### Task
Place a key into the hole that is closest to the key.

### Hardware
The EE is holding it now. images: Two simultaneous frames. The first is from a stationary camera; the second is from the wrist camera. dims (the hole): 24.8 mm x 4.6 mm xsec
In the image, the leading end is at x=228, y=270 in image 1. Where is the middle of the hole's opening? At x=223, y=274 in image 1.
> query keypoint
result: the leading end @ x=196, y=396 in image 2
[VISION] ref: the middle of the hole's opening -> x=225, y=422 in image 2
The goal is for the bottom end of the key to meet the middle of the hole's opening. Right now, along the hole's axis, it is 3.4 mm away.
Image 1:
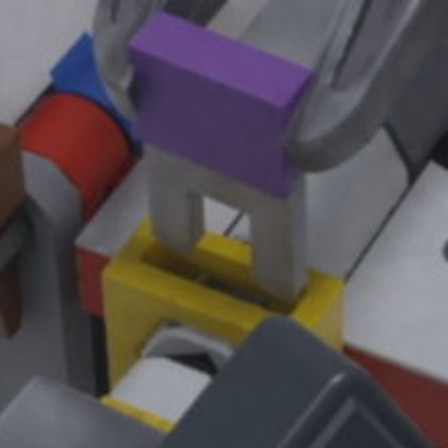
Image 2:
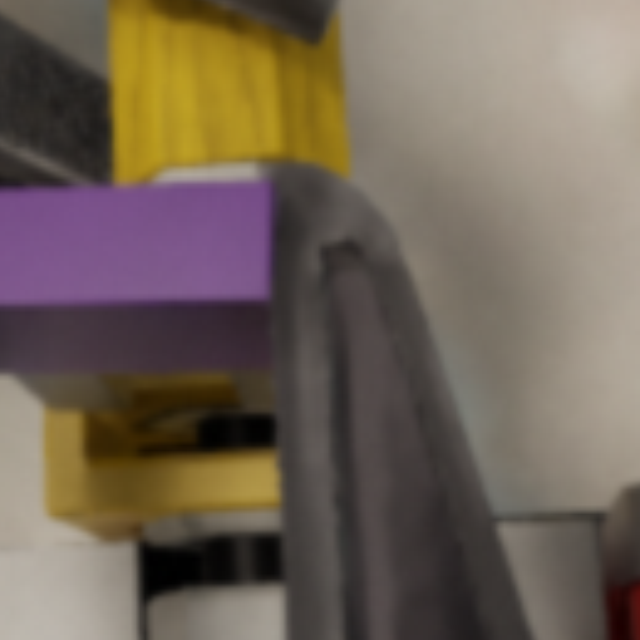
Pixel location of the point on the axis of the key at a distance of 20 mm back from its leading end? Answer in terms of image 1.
x=224, y=174

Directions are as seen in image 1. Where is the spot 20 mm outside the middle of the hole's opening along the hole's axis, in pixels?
x=220, y=174

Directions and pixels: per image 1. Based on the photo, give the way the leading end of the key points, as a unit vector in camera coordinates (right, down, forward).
[0.08, 0.69, 0.72]

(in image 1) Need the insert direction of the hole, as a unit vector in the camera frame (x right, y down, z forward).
[0.06, 0.74, 0.67]

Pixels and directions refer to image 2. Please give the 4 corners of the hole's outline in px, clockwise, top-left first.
x=83, y=394, x=368, y=375, x=373, y=450, x=85, y=467

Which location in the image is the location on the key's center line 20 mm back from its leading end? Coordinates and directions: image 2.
x=151, y=335

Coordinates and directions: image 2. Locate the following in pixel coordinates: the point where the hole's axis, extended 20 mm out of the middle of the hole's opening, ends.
x=189, y=381

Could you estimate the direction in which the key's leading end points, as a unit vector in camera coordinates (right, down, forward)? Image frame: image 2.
[0.21, 0.30, 0.93]

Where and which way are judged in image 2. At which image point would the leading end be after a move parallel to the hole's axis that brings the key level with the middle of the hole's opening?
x=202, y=403

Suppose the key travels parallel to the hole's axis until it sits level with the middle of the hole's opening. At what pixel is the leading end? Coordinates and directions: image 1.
x=229, y=286

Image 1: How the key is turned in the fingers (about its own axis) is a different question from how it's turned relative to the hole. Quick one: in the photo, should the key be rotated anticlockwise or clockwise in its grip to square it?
It should be rotated anticlockwise in its grip.

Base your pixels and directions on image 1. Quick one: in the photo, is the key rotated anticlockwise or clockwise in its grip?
It's rotated clockwise in its grip.

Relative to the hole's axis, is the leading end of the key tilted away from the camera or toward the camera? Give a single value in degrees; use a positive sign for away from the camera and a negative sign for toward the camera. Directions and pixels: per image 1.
4

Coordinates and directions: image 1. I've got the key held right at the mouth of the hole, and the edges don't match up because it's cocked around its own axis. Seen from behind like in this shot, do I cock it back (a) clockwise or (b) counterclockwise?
b

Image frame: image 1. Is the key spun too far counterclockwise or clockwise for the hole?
Clockwise

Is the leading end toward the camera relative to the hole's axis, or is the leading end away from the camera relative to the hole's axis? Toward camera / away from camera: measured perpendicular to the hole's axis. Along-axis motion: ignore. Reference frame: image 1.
Toward
